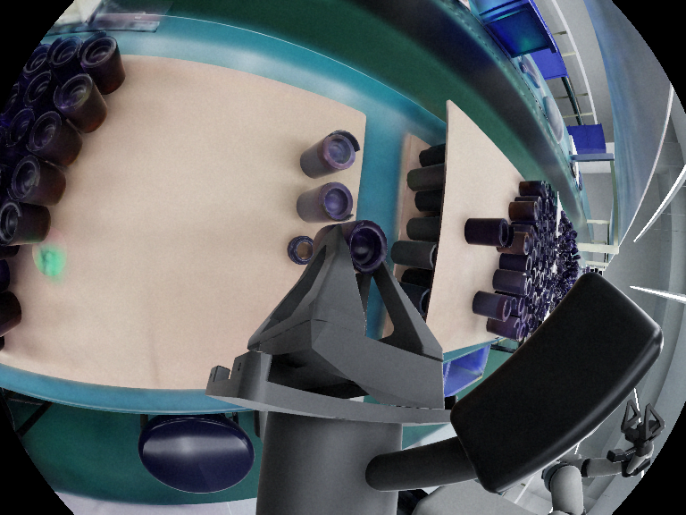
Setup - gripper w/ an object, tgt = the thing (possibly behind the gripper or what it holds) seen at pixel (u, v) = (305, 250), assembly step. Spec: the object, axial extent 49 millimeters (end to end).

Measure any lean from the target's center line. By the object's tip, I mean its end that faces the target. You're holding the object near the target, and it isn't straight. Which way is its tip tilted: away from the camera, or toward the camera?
away
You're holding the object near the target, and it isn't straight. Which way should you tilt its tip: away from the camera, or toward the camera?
toward
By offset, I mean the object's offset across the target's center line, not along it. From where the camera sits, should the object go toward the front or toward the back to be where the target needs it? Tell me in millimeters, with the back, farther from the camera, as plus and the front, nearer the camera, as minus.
-1.8 mm
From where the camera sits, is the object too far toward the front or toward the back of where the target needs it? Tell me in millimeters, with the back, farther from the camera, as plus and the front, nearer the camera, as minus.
+1.8 mm
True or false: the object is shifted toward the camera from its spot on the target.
False
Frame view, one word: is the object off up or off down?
up
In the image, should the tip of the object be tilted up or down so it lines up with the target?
up
